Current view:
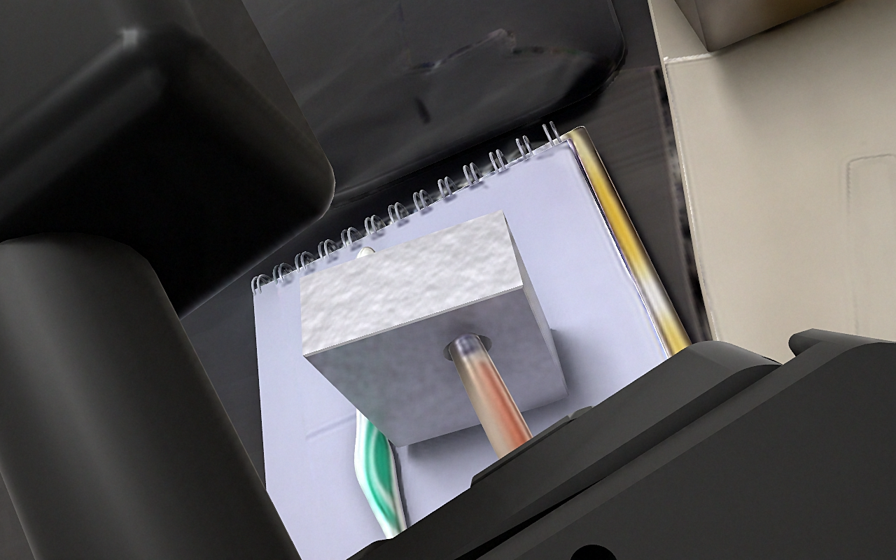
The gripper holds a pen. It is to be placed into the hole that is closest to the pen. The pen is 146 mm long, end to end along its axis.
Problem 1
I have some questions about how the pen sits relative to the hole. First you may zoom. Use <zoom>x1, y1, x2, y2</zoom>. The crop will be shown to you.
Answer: <zoom>360, 260, 550, 450</zoom>
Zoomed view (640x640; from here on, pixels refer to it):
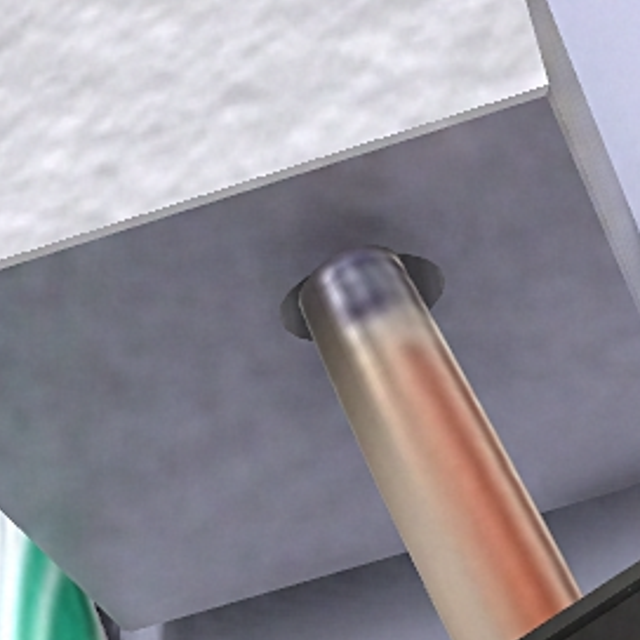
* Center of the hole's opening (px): x=362, y=299
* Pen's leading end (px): x=349, y=282
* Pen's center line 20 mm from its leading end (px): x=441, y=463
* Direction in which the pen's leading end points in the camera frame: [-0.34, -0.64, 0.69]
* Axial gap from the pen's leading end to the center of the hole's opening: 3.1 mm
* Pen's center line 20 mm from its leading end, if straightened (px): x=392, y=495
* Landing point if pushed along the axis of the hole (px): x=343, y=251
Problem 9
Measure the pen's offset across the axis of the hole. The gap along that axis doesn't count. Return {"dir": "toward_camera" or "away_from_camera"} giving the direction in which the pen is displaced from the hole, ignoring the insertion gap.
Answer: {"dir": "toward_camera"}
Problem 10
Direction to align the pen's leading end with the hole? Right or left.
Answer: Right
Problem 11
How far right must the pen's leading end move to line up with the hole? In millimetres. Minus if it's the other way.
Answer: 0.8
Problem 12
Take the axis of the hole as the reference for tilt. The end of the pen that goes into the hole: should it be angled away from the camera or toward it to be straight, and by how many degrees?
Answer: Toward the camera, 7°
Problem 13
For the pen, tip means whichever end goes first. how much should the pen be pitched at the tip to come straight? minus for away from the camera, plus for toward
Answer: +7°
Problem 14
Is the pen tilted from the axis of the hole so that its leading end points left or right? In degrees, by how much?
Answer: 12° left
